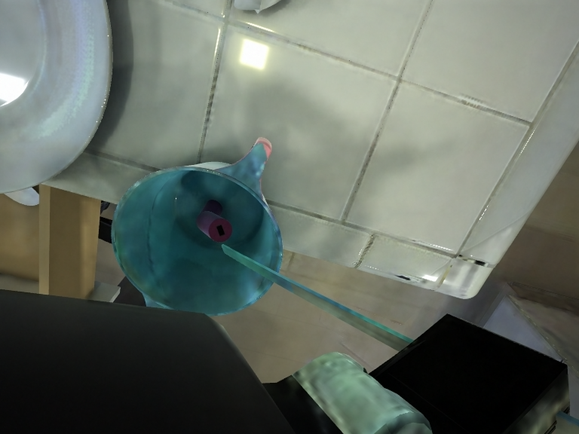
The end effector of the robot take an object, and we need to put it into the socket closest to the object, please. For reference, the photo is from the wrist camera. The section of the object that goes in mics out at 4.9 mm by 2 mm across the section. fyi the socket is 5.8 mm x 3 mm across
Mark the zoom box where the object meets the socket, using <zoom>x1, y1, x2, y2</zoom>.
<zoom>160, 190, 260, 290</zoom>
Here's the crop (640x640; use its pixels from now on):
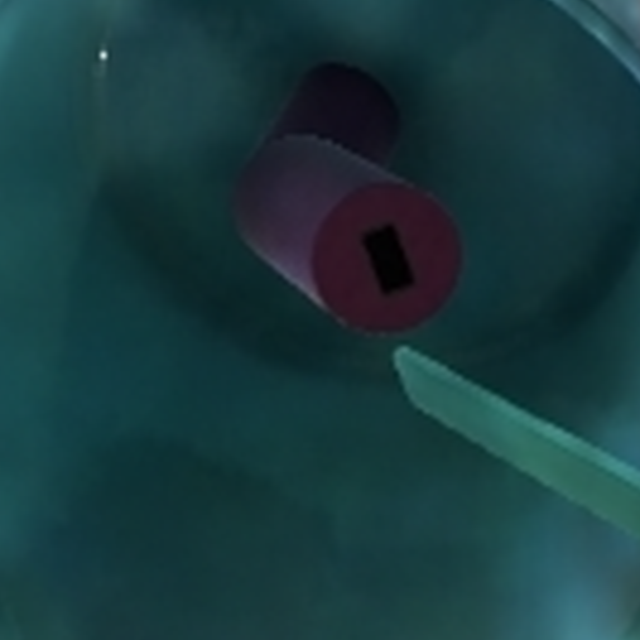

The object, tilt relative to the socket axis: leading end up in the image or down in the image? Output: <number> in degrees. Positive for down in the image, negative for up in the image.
1.0

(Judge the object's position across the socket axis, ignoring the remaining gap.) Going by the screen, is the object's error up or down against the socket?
The error is down on the screen.

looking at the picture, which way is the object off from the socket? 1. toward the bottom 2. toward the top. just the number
1

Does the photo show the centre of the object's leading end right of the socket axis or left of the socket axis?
left

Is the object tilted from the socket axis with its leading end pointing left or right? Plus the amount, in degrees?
6.0 degrees left

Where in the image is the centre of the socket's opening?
(388, 259)

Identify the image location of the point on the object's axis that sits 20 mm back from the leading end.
(513, 428)

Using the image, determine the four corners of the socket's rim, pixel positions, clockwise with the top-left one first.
(362, 236), (392, 223), (414, 282), (384, 295)

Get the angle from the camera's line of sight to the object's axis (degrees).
24.2

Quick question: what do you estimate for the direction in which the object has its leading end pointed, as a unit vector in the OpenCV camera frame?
[-0.53, -0.11, 0.84]

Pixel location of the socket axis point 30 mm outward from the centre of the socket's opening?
(488, 324)

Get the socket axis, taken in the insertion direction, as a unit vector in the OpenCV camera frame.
[-0.44, -0.14, 0.89]

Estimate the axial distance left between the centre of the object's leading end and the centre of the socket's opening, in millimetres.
30.5

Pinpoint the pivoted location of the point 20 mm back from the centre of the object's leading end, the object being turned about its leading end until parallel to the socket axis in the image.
(485, 437)

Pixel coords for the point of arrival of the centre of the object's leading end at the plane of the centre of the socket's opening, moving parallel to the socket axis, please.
(316, 300)
